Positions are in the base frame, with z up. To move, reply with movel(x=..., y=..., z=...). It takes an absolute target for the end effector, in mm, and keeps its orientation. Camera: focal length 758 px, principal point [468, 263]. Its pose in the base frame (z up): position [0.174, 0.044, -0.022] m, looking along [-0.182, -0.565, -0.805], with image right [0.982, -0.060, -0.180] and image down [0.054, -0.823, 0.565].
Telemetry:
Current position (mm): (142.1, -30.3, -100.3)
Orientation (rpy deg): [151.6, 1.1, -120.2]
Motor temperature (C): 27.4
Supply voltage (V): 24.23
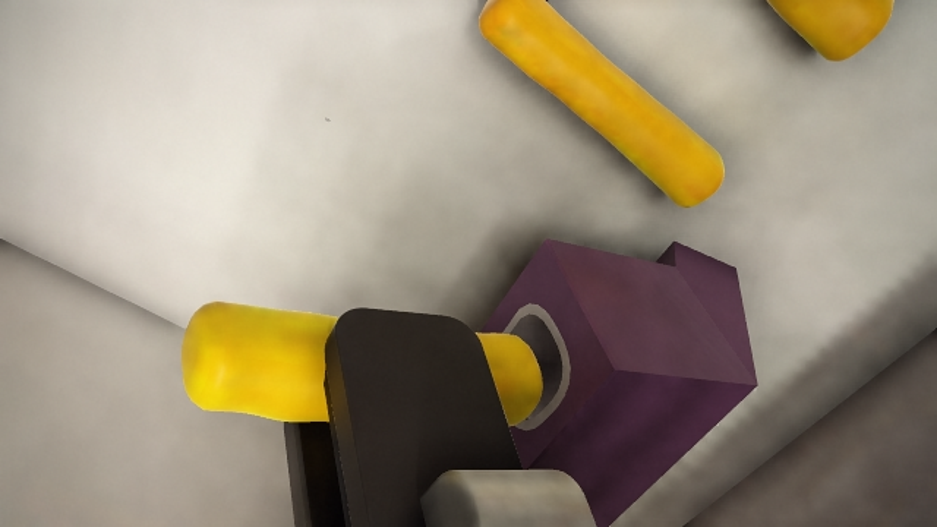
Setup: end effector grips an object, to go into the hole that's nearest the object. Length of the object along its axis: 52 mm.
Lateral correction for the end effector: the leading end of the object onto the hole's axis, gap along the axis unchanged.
movel(x=137.1, y=-32.1, z=-106.1)
